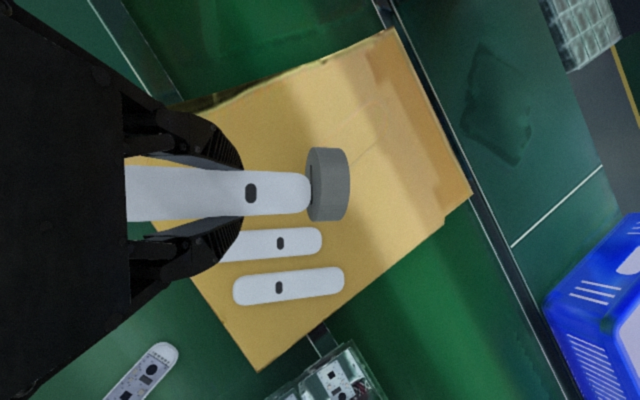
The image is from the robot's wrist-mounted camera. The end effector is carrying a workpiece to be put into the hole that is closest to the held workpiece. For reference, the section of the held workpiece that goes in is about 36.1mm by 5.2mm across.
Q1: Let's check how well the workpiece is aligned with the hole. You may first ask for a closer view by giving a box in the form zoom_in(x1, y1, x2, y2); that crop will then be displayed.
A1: zoom_in(140, 120, 320, 300)
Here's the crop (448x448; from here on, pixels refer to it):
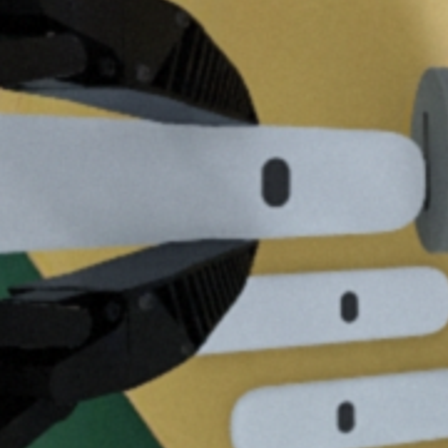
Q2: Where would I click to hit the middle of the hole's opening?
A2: (426, 161)
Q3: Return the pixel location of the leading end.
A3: (425, 181)
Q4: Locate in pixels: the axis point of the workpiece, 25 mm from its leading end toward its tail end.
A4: (366, 181)
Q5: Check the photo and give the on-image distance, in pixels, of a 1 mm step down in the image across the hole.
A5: 2.5
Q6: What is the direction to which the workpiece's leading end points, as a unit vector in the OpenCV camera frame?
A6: [0.86, -0.02, 0.51]
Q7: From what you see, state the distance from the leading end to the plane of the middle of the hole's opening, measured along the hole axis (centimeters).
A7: 0.14
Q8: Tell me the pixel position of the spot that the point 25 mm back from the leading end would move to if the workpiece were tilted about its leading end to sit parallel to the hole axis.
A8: (362, 181)
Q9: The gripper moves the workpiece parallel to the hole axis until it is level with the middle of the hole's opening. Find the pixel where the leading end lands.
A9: (428, 181)
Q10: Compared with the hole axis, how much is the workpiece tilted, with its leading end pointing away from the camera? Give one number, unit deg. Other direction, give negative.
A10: +15
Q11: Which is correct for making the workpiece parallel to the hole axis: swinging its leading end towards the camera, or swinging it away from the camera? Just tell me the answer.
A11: towards
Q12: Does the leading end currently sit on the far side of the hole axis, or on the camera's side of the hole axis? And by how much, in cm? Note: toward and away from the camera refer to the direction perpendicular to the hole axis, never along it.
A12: Can't tell exactly from this view: probably between 1.70 cm to the camera's side and 0.20 cm to the far side. I'd look again from closer, or from another side.
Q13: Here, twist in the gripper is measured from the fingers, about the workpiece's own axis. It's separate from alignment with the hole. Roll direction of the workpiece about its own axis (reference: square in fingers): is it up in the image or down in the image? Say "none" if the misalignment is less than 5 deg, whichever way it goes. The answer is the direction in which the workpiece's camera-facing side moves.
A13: none
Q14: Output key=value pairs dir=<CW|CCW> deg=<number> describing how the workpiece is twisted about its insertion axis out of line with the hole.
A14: dir=CW deg=6
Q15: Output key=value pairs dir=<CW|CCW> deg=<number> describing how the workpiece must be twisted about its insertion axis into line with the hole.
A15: dir=CCW deg=6
